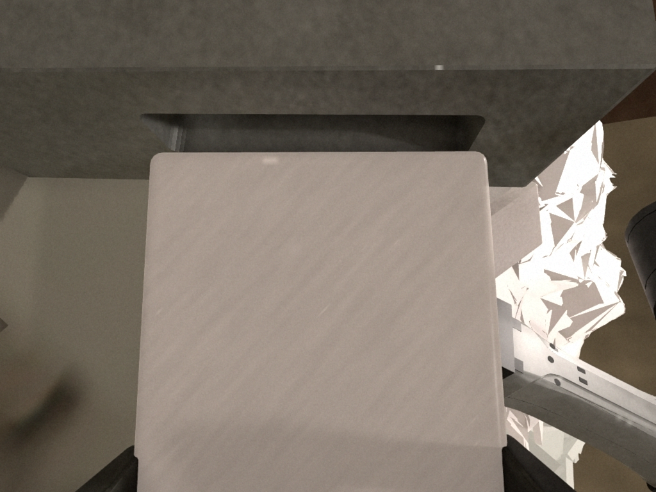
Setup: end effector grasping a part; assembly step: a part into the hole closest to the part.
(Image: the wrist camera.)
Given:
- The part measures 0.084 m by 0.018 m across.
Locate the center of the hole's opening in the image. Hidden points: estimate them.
[309, 136]
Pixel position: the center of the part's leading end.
[319, 161]
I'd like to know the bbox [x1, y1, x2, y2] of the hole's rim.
[133, 113, 489, 156]
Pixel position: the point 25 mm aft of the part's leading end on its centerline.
[320, 254]
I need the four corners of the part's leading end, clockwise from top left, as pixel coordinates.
[149, 149], [487, 148], [462, 171], [175, 172]
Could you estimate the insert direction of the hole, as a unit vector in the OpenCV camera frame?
[0.05, -0.97, 0.22]
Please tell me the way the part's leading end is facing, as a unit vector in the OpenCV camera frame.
[-0.01, -0.99, 0.14]
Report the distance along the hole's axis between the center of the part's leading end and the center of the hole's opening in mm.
7.2 mm
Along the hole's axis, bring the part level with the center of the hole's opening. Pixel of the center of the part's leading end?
[321, 137]
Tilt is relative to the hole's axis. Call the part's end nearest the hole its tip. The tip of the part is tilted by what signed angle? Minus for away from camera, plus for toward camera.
+5°
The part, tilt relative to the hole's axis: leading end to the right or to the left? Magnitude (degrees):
4 degrees left
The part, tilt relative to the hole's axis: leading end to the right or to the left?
Left
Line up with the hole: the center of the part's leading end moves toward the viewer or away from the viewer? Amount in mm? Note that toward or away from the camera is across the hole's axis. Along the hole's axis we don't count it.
0.3 mm away
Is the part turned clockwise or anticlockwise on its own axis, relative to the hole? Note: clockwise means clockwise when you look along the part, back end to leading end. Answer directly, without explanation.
Clockwise
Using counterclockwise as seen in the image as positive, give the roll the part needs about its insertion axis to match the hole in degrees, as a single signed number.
6
